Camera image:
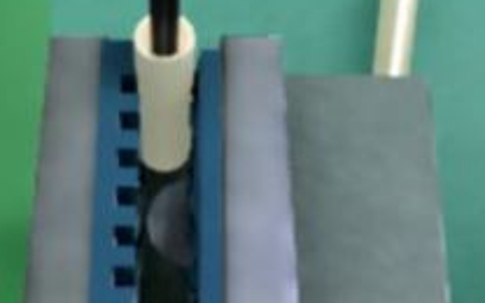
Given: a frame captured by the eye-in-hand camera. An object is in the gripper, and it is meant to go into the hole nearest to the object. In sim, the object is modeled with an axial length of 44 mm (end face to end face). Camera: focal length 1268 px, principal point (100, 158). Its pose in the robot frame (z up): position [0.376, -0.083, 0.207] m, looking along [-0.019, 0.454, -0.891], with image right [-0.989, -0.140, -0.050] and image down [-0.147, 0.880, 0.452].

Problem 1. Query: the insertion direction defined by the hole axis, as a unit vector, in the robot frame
[-0.12, 0.81, -0.57]
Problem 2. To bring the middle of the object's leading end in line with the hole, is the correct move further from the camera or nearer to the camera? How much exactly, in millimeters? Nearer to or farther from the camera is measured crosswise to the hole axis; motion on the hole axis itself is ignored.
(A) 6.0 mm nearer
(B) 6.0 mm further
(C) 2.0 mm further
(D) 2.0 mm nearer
D
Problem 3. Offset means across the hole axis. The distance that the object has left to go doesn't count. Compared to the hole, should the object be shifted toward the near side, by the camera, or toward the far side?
Toward the near side, 2.0 mm.
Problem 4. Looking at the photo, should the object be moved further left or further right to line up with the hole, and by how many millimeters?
Further right, 3.8 mm
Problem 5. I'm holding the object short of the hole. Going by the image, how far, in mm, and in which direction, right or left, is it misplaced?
3.8 mm, left
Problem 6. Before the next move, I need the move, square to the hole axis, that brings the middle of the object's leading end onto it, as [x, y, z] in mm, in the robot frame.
[-3.9, 0.7, 1.8]
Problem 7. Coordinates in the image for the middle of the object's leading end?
(164, 154)
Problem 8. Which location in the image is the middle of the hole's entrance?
(194, 222)
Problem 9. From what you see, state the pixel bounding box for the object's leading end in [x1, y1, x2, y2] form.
[138, 132, 189, 176]
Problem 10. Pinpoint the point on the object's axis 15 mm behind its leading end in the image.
(164, 80)
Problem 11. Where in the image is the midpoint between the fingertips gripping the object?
(164, 100)
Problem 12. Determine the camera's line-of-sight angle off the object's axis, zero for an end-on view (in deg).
29
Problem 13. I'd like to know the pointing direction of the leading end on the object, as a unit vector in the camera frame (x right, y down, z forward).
[0.04, 0.49, 0.87]
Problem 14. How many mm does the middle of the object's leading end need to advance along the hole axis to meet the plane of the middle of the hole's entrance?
12.7 mm
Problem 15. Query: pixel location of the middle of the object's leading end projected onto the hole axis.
(198, 172)
